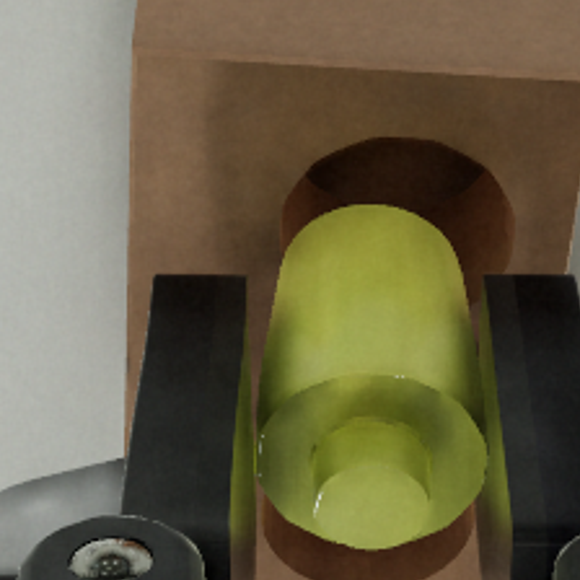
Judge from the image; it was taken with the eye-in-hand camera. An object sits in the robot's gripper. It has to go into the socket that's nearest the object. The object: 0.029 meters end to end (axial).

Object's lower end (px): [369, 275]
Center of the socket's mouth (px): [397, 234]
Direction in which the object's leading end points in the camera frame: [-0.02, -0.62, 0.79]
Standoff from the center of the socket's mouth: 2.5 mm
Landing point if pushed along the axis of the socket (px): [369, 257]
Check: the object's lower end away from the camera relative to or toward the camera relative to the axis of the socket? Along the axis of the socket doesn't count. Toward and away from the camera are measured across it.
Away
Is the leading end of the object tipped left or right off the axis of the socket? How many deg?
0°
